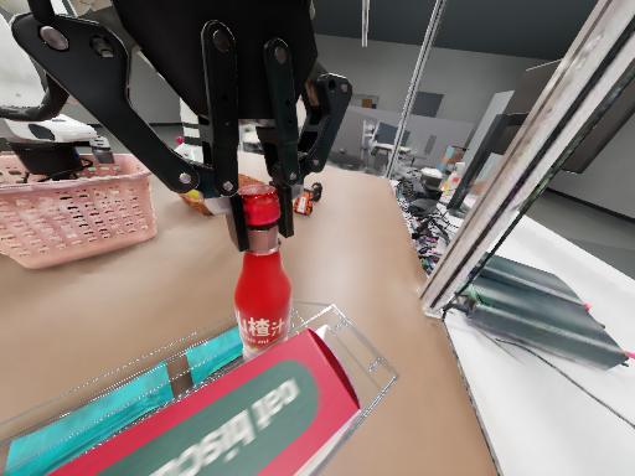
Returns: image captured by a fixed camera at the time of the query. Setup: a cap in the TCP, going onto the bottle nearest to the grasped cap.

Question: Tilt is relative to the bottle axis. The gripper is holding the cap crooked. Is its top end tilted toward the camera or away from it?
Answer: away

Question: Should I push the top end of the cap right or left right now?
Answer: Right

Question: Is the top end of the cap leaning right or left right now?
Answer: Left

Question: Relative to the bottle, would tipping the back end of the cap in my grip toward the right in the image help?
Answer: Yes
